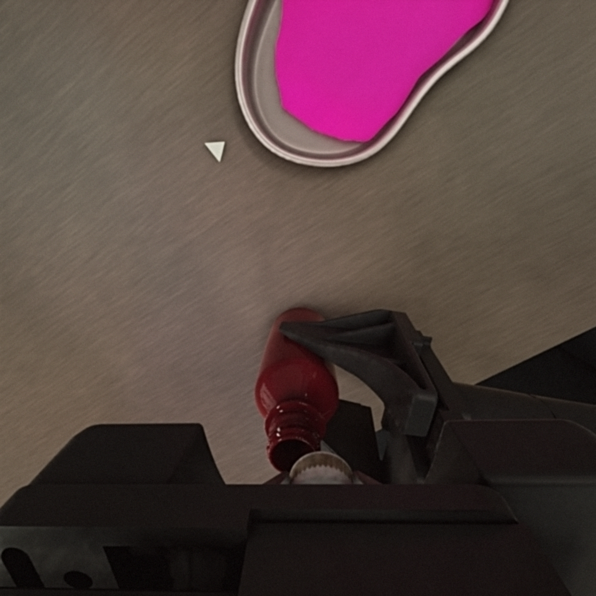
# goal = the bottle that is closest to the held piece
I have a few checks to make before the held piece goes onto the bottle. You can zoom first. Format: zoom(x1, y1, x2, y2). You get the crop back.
zoom(230, 400, 400, 570)
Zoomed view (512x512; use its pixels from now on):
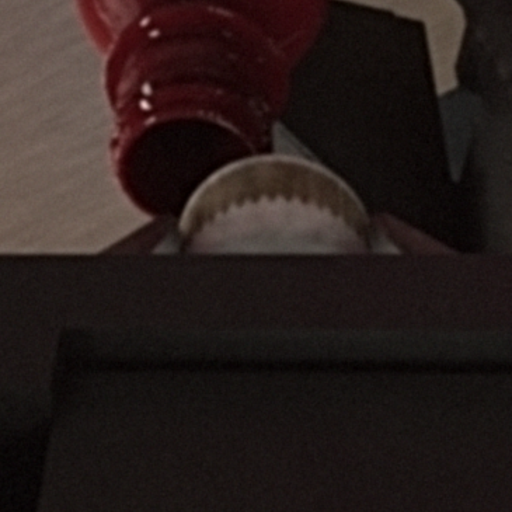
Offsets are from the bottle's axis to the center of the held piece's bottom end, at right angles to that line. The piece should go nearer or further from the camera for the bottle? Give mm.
Nearer, 7.2 mm.
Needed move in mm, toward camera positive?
7.2 mm
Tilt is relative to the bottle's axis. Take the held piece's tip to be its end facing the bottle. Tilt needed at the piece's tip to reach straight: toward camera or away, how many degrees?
Toward, 12°
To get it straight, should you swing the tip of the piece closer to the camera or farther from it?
closer
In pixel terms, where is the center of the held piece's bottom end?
x=274, y=244
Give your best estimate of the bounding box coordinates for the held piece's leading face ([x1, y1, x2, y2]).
[178, 153, 371, 332]
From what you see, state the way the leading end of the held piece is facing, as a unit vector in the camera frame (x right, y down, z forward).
[0.03, -0.12, 0.99]
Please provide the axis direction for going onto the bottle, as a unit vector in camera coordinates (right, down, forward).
[0.03, -0.32, 0.95]
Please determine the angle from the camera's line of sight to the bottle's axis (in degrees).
46°
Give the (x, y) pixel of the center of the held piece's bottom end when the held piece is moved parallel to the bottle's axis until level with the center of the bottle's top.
x=273, y=207
